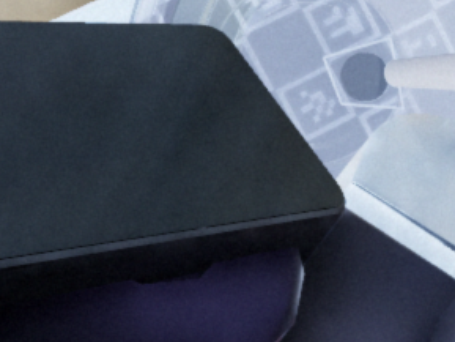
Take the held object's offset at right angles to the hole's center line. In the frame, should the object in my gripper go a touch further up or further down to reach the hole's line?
down
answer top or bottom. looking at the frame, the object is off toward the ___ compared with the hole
top
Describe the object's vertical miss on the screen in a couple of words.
Too far up
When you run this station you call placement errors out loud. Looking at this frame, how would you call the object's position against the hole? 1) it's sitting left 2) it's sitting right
2
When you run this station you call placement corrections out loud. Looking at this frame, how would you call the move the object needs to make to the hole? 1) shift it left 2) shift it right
1
